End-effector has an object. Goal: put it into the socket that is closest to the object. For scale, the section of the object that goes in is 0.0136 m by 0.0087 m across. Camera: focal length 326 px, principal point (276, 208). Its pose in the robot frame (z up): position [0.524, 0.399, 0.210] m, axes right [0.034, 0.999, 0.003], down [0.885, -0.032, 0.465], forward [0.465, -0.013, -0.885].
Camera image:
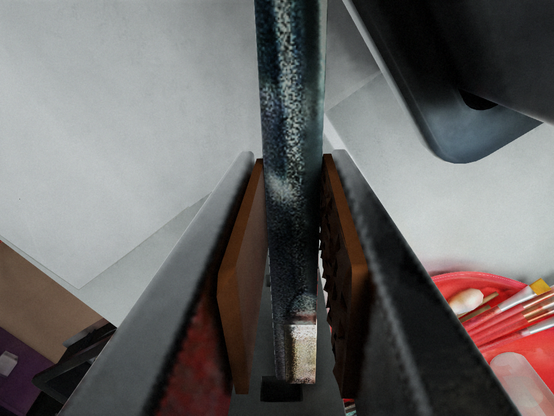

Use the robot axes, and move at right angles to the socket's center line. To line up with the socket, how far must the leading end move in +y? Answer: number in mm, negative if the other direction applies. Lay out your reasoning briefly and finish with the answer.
Move right ≈ -5.3 mm, along [0.00, 1.00, 0.01]
Move away from the camera ≈ -4.8 mm, along [0.00, 0.01, -1.00]
y: -5.3 × 1.0 + -4.8 × 0.01 = -5.3 mm
Answer: -5.3

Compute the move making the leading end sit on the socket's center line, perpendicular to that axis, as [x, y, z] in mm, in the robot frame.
[0.0, -5.3, 4.8]

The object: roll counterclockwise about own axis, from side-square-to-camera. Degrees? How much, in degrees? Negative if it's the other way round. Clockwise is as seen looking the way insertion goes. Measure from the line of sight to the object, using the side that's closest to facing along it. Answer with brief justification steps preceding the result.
Across its leading end, its midline runs from (277, 373) to (314, 374)
Square to the camera, that would run from (277, 373) to (314, 374)
So it's rolled about 0°
Answer: 0

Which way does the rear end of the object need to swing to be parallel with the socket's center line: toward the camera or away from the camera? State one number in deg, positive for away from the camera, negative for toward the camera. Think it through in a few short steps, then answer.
If it were straight, the object would be seen about 35° from end-on
It's seen about 36° from end-on
Its rear end leans 36 - 35 = 1° away from the camera, so its leading end points toward the camera
Answer: -1

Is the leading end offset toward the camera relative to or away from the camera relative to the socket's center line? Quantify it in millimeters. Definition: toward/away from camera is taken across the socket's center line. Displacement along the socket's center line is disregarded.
away, 4.8 mm

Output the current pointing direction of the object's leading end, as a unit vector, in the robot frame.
[1.00, 0.00, 0.01]

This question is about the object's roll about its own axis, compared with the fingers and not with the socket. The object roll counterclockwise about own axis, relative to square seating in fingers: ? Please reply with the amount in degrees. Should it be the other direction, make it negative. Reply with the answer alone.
1

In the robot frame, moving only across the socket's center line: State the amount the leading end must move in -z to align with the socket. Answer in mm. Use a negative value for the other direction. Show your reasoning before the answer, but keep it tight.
Move right ≈ -5.3 mm, along [0.00, 1.00, 0.01]
Move away from the camera ≈ -4.8 mm, along [0.00, 0.01, -1.00]
z: -5.3 × 0.01 + -4.8 × -1.0 = 4.7 mm
Answer: -4.7
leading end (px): (296, 373)
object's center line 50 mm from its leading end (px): (294, 259)
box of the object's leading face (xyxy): [277, 363, 315, 385]
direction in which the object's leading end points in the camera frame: [0.03, 0.89, 0.46]
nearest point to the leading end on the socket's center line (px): (281, 387)
